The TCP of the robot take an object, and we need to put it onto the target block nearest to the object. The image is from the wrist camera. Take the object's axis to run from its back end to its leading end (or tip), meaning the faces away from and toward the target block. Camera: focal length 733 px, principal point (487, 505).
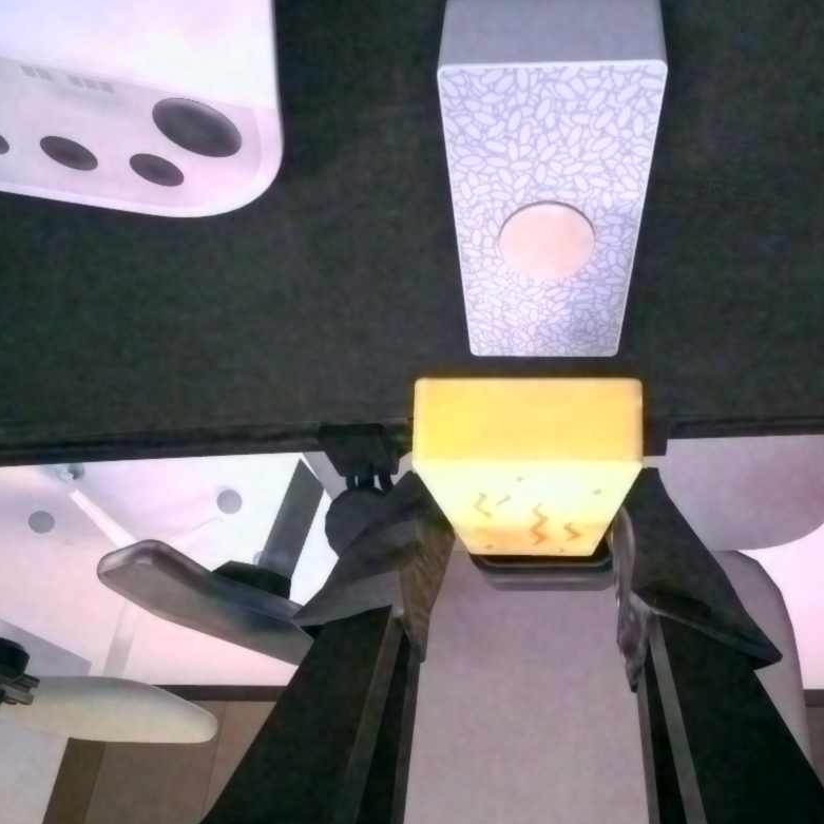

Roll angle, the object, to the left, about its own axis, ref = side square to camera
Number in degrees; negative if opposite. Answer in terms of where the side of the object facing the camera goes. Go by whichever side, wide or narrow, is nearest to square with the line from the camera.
0.7
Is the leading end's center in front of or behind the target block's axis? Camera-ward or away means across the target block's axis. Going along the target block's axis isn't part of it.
in front
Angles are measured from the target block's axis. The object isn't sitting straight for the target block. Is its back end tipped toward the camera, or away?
Away
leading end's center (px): (529, 459)
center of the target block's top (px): (546, 245)
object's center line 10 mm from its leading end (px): (528, 520)
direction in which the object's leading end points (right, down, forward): [0.02, -0.98, 0.19]
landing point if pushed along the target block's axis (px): (534, 231)
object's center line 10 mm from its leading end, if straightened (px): (528, 514)
